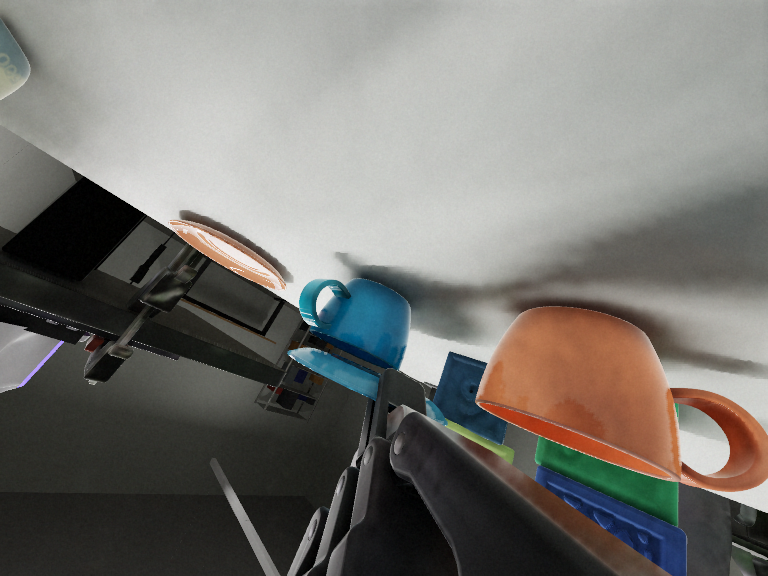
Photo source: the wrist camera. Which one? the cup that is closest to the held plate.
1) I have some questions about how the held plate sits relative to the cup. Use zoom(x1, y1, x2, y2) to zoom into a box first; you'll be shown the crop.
zoom(210, 250, 450, 490)
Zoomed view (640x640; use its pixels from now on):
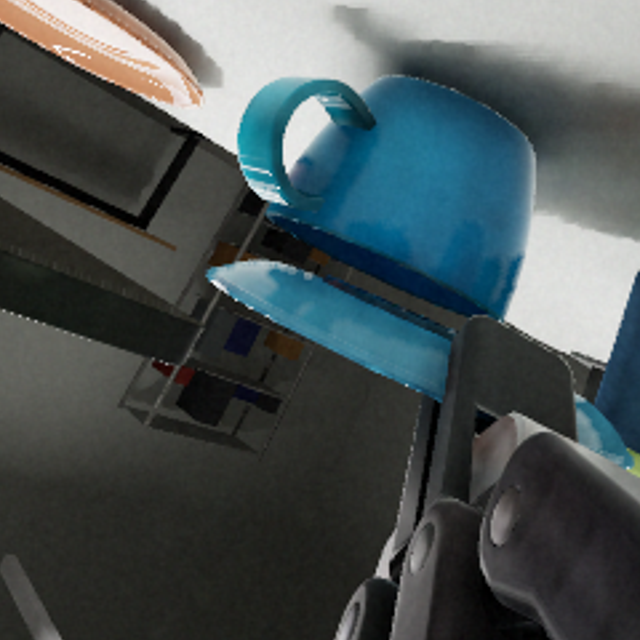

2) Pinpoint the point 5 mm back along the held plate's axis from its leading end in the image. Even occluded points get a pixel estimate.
(424, 343)

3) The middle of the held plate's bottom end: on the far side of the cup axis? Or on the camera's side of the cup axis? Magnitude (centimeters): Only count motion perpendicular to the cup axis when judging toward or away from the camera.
Can't tell exactly from this view: probably between 1.1 cm to the camera's side and 1.4 cm to the far side. I'd look again from closer, or from another side.

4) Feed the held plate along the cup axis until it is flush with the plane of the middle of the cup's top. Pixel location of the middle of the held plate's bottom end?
(442, 299)

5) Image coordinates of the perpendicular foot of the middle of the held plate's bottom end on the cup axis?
(372, 293)

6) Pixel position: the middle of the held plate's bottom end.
(433, 321)

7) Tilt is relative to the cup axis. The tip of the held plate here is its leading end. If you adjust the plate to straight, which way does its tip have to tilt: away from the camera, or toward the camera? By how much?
Away from the camera, 4 degrees

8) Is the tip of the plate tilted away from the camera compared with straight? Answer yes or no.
no

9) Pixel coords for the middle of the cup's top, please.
(382, 271)

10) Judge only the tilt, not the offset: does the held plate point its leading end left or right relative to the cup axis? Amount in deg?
1° left
